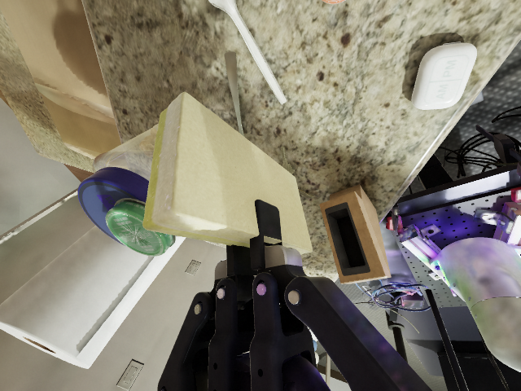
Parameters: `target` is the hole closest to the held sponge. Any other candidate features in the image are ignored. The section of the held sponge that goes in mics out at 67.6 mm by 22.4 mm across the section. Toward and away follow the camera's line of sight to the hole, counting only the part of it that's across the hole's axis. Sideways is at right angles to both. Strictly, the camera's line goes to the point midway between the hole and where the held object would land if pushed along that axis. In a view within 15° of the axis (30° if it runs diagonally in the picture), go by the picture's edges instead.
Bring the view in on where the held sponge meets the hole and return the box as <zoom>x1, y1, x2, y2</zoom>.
<zoom>140, 100, 430, 390</zoom>
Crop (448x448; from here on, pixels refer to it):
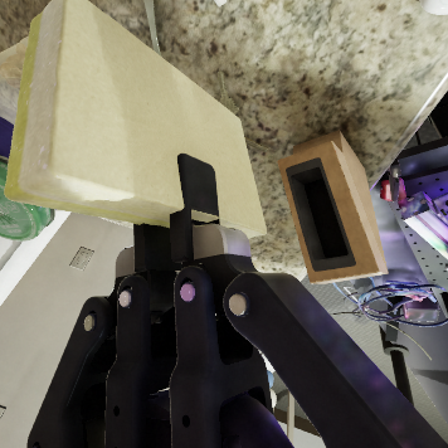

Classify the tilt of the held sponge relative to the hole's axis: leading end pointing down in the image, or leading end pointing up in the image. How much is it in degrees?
down, 0.3°

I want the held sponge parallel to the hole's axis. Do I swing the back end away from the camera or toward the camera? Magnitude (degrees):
toward, 0.6°

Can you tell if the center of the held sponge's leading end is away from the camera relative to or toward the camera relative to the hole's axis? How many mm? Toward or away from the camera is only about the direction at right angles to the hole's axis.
away, 6.8 mm

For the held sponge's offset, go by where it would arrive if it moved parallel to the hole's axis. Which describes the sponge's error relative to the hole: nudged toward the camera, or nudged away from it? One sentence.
It's nudged away from the camera.

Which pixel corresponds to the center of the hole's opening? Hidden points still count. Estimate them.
(316, 212)

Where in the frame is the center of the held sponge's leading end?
(235, 178)

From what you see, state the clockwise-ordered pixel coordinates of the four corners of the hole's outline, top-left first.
(289, 175), (319, 165), (348, 254), (314, 261)

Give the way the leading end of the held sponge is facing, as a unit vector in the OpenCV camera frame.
[0.60, 0.32, 0.73]

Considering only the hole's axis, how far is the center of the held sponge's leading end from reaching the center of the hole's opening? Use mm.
Can't tell exactly from this far: about 109 to 139 mm. A closer look would settle it.

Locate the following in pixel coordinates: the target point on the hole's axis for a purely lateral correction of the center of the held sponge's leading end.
(249, 176)

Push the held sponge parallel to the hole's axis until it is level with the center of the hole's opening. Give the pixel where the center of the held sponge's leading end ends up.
(306, 212)
